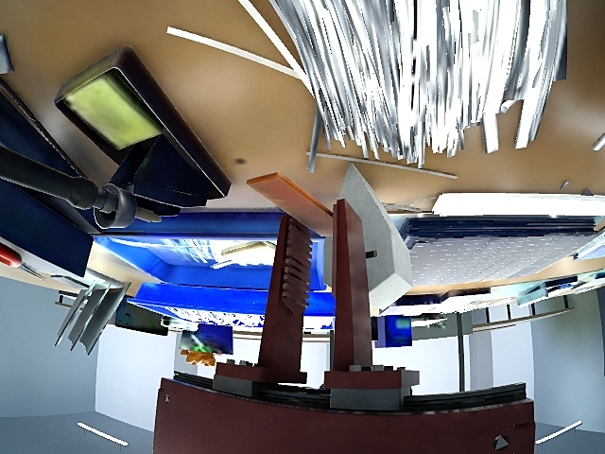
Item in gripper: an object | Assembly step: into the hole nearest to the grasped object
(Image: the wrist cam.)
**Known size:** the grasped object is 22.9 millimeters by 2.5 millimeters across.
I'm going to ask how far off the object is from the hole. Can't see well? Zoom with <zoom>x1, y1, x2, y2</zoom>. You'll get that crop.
<zoom>240, 120, 440, 320</zoom>
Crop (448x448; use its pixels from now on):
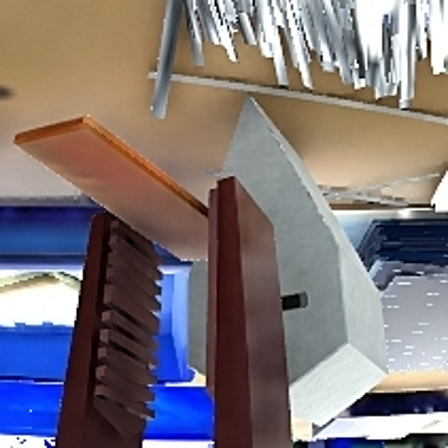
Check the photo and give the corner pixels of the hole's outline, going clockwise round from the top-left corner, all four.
(223, 308), (300, 293), (300, 307), (223, 321)
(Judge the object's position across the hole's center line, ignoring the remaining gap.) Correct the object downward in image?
Yes
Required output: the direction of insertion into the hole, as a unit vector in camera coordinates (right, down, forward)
[0.55, 0.36, 0.75]
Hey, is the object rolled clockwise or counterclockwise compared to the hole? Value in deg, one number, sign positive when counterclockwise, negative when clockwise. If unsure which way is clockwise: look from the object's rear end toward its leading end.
-9
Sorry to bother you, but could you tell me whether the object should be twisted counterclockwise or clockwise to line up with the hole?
Counterclockwise
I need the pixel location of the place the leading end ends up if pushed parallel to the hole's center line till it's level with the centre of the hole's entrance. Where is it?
(272, 292)
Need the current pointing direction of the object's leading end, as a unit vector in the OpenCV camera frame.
[0.56, 0.35, 0.75]
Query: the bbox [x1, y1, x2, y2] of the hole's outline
[223, 293, 300, 321]
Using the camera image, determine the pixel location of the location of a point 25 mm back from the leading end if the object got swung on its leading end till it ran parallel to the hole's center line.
(169, 215)
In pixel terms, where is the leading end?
(221, 254)
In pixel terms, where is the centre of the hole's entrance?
(261, 307)
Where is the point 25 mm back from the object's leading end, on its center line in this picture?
(168, 216)
